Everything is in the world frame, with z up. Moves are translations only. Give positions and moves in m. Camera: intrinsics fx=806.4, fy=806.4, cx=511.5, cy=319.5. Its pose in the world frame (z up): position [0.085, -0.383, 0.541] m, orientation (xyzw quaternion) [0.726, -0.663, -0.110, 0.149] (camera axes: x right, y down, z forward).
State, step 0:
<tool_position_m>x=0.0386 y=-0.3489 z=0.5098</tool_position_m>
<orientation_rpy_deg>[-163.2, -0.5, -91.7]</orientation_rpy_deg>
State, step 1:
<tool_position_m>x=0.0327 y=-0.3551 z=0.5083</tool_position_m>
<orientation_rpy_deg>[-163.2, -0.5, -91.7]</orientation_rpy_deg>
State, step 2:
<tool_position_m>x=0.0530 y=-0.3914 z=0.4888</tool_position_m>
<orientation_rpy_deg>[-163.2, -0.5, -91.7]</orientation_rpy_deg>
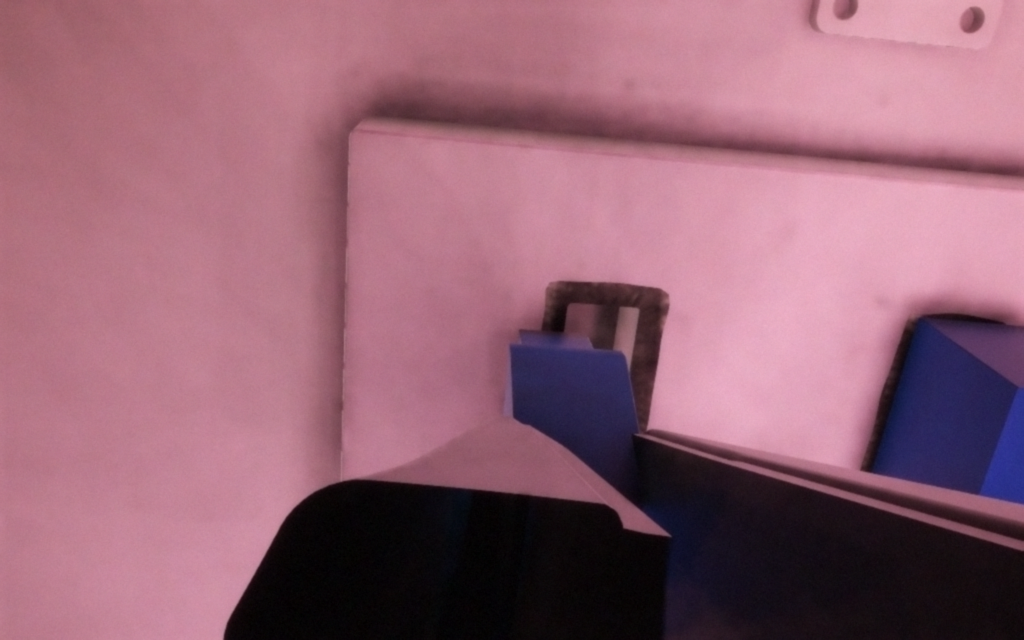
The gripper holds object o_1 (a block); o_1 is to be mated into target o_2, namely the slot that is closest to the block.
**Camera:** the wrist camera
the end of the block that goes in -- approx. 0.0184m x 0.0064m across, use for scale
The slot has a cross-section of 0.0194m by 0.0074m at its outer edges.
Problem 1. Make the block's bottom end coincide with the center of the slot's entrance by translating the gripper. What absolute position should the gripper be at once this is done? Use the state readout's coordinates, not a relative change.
x=0.0548 y=-0.3963 z=0.4855

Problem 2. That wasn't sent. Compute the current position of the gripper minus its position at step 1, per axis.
x=0.0203 y=-0.0363 z=-0.0195

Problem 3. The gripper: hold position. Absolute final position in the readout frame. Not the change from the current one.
x=0.0530 y=-0.3914 z=0.4888
